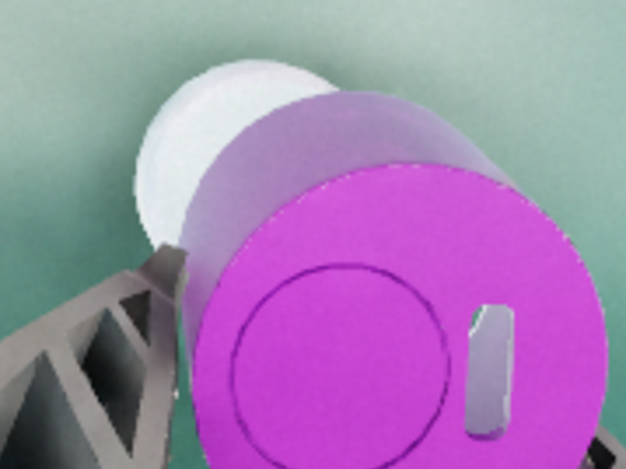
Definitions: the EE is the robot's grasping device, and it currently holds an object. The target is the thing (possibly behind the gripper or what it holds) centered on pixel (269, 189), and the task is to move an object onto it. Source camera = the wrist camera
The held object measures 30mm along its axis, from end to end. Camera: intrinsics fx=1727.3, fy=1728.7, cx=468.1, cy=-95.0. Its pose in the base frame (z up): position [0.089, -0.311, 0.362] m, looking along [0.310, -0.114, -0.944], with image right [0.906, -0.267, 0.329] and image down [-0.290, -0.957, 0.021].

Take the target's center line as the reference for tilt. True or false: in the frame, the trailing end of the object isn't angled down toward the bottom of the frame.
False
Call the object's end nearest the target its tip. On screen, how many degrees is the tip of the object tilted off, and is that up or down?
2°, up
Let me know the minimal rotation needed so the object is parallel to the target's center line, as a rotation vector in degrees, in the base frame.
[0, 8, 0]
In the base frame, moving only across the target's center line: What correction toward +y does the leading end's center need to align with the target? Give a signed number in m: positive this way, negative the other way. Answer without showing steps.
0.002
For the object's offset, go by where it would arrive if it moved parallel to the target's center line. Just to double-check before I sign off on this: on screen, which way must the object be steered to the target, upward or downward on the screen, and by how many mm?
Upward, 1 mm
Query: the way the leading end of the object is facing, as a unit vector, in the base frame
[0.14, -0.01, -0.99]
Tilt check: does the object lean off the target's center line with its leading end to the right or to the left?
Right
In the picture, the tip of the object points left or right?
right
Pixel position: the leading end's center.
[346, 255]
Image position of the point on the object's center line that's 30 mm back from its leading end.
[405, 372]
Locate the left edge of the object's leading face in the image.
[176, 262]
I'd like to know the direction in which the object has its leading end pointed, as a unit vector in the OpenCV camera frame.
[-0.20, -0.05, 0.98]
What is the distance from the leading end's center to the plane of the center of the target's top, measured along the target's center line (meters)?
0.023 m
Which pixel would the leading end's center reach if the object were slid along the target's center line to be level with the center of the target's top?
[282, 204]
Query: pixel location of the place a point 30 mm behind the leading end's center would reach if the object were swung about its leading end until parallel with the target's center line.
[467, 353]
